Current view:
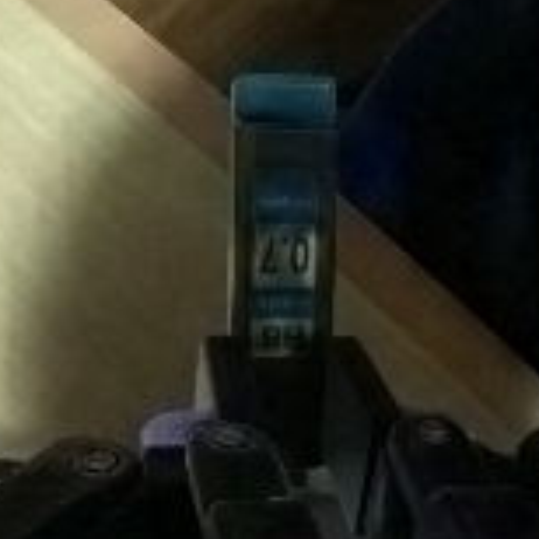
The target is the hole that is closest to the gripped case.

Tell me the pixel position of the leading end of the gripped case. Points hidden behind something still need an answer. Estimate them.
(273, 464)
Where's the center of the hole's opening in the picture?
(257, 477)
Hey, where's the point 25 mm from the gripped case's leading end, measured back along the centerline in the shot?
(279, 338)
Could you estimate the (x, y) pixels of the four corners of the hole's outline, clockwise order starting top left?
(195, 467), (307, 468), (322, 487), (202, 487)
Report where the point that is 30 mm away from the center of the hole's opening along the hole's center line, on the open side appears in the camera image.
(268, 327)
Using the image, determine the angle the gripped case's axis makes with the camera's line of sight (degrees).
72.5
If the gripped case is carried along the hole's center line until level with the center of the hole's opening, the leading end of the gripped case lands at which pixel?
(272, 479)
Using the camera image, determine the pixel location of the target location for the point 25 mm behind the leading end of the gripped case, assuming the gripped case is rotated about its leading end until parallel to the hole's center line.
(282, 337)
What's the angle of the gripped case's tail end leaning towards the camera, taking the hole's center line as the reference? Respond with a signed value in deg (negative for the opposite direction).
1.5
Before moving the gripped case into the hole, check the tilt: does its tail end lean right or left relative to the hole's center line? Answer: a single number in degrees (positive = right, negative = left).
-1.5
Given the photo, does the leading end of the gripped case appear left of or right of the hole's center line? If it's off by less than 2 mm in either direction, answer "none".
Right
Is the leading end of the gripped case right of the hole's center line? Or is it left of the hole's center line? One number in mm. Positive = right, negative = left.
2.9
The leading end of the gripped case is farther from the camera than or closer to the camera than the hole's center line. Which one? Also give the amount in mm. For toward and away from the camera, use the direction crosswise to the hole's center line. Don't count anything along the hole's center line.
Hard to tell from this view: probably between 3.0 mm closer and 8.0 mm farther. A closer look or another angle would help.
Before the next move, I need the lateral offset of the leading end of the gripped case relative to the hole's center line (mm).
2.9
